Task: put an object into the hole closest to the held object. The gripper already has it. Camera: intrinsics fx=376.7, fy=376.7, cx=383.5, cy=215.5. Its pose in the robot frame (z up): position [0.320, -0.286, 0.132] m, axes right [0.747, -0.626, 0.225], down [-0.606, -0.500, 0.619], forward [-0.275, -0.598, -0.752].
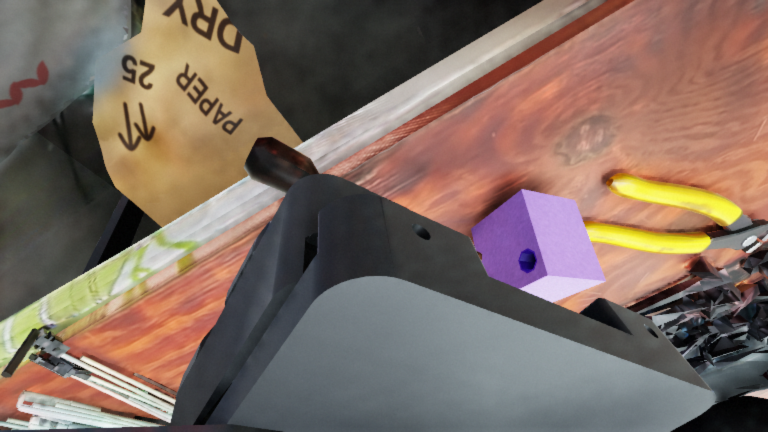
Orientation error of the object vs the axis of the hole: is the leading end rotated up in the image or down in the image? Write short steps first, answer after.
Leading end at [476, 260]
50 mm back along its center line: [377, 213]
If it were straight, that would be at [370, 248]
The difference has a component of 36.4 px up in the image
At about 2.54 px/mm, that's 36.4 / 2.54 = 14.3 mm
Its rear end leans asin(14.3 / 50) = 17° that way, so its leading end points down in the image
Answer: Down

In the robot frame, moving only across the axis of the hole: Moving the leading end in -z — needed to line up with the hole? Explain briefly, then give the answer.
Move down in the image ≈ -2.3 mm, along [-0.66, -0.38, 0.65]
Move away from the camera ≈ -0.5 mm, along [-0.56, -0.32, -0.76]
z: -2.3 × 0.65 + -0.5 × -0.76 = -1.1 mm
Answer: Yes

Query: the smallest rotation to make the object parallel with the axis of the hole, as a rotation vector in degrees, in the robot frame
[11, 6, 11]

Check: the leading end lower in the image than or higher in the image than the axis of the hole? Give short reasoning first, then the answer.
Leading end at [476, 260], hole at [527, 260]
Gap along the axis ≈ 28.4 mm
Pushed straight in, it lands at [526, 265]
Its miss has a component of 4.9 px down in the image
Scale that way ≈ 2.15 px/mm
Offset = 4.9 / 2.15 = 2.3 mm
Answer: Lower

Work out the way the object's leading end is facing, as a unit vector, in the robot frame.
[0.31, -0.92, 0.22]

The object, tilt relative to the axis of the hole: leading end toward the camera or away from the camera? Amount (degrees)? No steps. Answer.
Toward, 3°

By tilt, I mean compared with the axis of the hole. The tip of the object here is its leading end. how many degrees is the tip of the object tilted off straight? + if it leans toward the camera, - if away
+3°

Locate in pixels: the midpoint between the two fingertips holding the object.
[344, 197]
